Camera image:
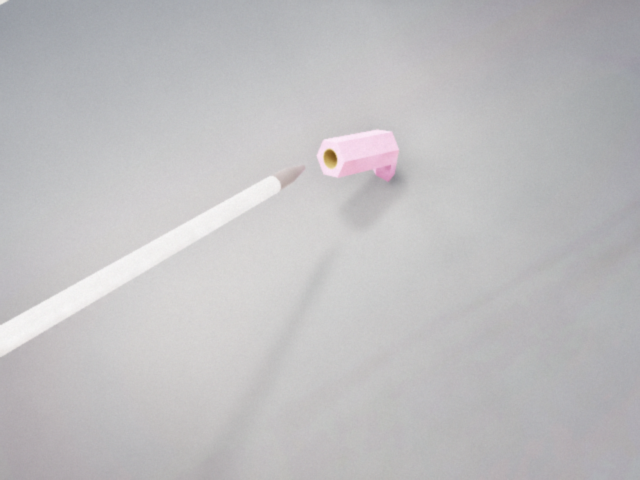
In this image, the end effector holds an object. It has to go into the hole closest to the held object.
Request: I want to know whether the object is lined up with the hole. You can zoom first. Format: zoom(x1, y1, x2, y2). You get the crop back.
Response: zoom(180, 80, 380, 280)
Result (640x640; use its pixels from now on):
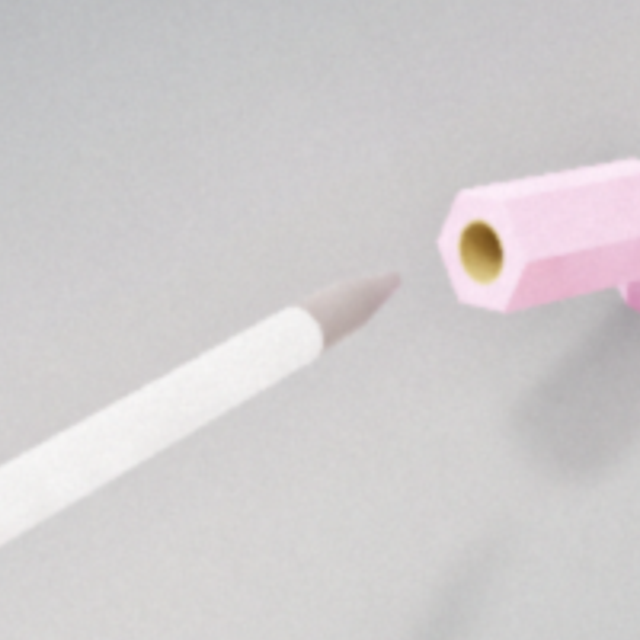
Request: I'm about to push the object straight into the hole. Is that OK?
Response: No. Tilt the object's back end 11° toward the top of the picture and 9° to the far side, pivoting on its leading end. Shift the object 0.6 mm toward the top of the picture and 1.6 mm to the far side. Then push it straight in.
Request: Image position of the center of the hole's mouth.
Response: (481, 252)
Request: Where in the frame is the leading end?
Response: (397, 277)
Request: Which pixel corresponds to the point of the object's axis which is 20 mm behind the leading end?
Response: (247, 363)
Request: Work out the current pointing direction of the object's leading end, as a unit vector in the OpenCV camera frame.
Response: [0.56, -0.42, 0.72]
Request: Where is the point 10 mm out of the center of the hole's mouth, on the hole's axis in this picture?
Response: (397, 270)
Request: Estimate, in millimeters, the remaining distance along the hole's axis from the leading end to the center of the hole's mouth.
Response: 11.5 mm
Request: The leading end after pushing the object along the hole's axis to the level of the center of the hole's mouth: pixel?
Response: (494, 256)
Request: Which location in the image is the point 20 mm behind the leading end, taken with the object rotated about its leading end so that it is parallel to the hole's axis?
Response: (205, 319)
